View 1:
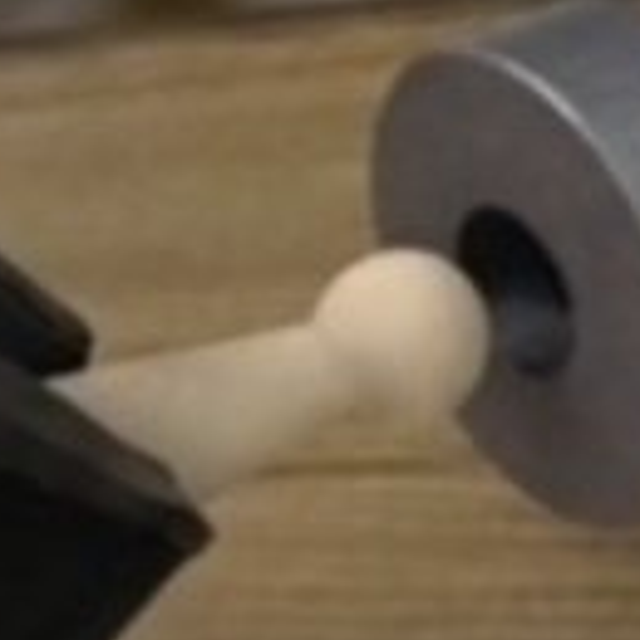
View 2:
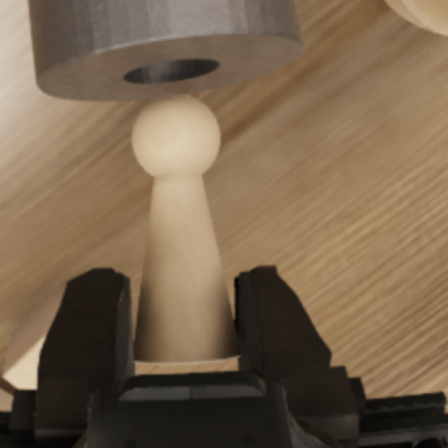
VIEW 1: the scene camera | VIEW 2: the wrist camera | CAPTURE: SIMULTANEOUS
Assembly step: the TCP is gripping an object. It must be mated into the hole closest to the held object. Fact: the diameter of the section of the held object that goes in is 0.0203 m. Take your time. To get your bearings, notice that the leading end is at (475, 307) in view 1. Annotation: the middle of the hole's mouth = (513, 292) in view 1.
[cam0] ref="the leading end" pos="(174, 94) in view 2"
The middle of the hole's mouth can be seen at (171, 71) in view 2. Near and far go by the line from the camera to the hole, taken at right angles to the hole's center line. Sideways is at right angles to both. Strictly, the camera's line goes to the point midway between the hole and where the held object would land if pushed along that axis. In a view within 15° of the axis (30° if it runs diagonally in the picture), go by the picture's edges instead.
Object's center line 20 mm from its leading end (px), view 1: (321, 372)
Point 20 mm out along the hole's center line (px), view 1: (374, 364)
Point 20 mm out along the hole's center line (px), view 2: (183, 156)
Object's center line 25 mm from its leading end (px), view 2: (179, 202)
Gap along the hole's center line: 6 mm
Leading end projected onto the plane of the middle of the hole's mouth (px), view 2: (170, 71)
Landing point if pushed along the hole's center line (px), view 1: (512, 288)
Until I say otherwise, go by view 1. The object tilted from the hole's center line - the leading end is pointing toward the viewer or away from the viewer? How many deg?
3.7° toward
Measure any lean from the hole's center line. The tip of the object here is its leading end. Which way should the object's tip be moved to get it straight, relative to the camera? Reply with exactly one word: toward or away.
away
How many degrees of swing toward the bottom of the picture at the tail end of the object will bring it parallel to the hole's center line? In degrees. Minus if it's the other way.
4.1
